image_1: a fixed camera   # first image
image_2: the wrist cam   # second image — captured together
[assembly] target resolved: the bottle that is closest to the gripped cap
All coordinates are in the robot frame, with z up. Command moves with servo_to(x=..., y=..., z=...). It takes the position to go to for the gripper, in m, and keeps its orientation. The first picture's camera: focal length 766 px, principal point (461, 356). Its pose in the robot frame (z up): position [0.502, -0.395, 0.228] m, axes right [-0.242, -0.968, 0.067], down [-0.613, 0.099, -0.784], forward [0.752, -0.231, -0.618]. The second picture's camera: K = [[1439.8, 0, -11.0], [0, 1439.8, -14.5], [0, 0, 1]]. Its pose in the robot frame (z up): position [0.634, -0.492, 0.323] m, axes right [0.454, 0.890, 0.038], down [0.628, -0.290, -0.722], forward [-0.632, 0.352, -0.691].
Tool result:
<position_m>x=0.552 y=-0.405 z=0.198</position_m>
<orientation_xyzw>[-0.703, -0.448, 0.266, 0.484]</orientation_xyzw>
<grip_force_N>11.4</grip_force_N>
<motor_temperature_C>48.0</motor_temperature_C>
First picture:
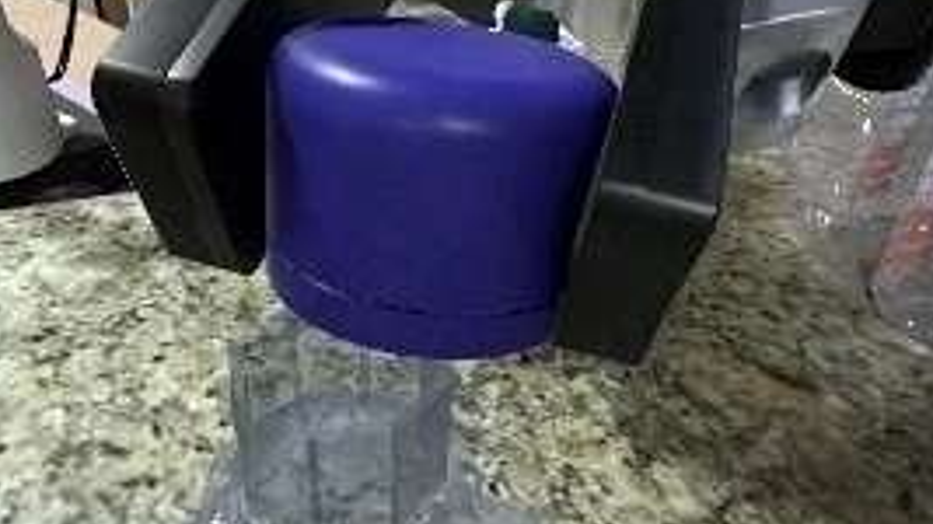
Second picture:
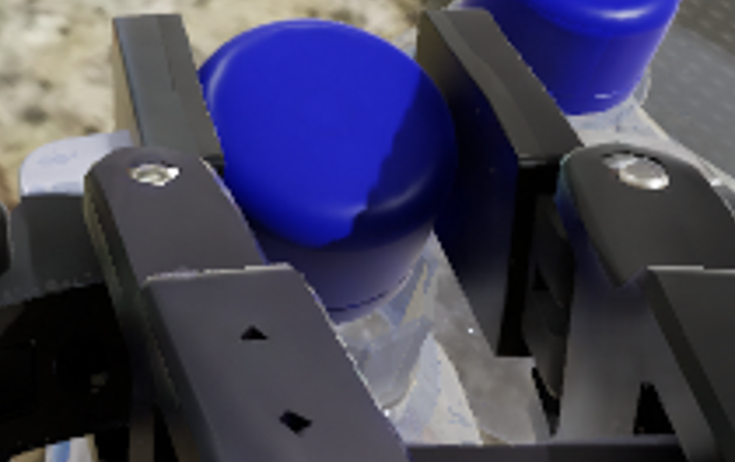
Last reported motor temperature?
48.0 C
